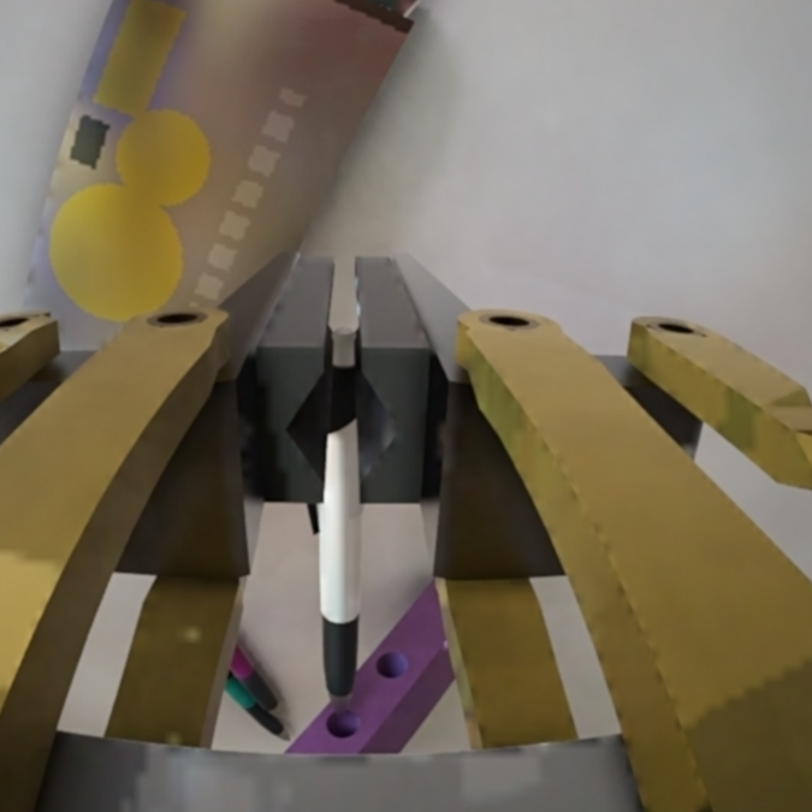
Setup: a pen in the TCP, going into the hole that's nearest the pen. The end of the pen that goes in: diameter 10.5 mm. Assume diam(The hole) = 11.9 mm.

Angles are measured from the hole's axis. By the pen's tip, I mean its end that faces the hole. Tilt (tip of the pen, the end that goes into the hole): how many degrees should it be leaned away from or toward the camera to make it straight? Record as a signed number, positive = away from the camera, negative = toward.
5°
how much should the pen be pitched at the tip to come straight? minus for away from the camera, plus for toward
-5°
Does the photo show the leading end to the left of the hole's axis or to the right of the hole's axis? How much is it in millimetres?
Left, 0.1 mm
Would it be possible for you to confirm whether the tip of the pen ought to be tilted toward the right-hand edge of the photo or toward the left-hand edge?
It ought to be tilted toward the right-hand edge.
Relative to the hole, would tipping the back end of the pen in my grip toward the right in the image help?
No
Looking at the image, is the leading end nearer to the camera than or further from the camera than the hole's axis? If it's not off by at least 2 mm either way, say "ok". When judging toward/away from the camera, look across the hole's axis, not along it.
ok
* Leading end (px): [340, 714]
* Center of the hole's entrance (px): [342, 723]
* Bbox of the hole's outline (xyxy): [326, 709, 359, 738]
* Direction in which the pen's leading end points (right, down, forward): [-0.03, 0.89, 0.45]
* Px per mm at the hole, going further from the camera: 2.4
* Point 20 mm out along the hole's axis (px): [335, 697]
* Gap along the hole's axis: 7.0 mm
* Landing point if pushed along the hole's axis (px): [342, 723]
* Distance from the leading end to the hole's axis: 0.2 mm
